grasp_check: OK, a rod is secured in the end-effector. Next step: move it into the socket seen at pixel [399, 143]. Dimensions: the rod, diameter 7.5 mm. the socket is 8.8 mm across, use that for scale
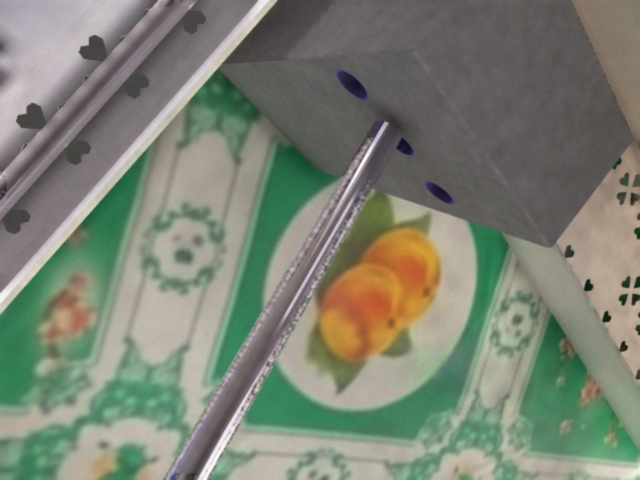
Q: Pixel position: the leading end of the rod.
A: [386, 131]
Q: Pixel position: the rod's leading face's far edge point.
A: [382, 139]
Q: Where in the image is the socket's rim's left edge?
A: [385, 132]
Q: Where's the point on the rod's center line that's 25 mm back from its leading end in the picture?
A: [337, 218]
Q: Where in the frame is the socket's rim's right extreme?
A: [412, 154]
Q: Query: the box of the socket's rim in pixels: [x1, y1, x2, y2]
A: [385, 131, 413, 155]
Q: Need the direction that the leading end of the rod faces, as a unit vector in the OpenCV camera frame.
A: [0.48, -0.82, 0.31]
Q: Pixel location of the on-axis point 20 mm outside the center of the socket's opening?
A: [349, 203]
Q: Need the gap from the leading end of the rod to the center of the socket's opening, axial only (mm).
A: 3
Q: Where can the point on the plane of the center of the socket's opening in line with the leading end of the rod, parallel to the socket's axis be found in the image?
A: [394, 122]
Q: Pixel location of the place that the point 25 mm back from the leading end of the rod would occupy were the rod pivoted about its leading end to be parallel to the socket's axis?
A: [319, 213]
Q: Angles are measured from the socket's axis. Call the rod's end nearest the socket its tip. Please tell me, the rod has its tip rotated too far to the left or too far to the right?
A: Too far to the left.
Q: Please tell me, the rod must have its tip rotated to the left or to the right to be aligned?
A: To the right.
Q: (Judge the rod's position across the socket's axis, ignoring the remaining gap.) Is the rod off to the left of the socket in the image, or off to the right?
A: It's off to the left.
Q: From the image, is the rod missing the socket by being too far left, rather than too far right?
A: Yes
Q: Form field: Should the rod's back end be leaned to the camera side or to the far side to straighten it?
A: The back end should be leaned 13° to the far side.
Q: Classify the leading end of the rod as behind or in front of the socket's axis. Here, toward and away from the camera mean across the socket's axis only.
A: in front
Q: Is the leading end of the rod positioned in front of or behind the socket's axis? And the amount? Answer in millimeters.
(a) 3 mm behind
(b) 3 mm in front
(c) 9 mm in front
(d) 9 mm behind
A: c
